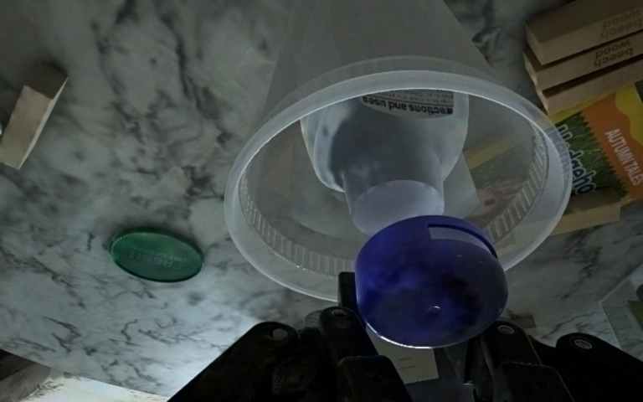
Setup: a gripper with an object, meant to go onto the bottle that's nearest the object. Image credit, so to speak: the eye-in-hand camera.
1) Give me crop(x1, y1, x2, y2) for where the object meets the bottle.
crop(290, 110, 540, 360)
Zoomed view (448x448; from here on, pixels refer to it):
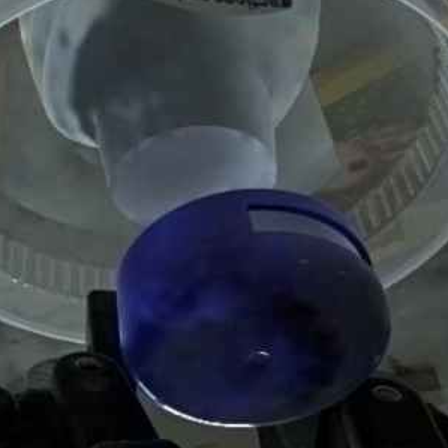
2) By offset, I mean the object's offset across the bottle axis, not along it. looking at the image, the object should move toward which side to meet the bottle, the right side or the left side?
the left side
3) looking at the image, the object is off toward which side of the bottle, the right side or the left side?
the right side
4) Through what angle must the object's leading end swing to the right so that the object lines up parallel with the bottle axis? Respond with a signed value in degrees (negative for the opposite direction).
+1.8
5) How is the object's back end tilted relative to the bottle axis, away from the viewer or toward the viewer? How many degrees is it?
10.6° toward
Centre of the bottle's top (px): (192, 183)
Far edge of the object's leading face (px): (252, 358)
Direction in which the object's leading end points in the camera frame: [0.01, -0.61, 0.79]
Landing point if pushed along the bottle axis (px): (219, 178)
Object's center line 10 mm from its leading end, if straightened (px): (250, 337)
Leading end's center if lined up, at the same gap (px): (208, 287)
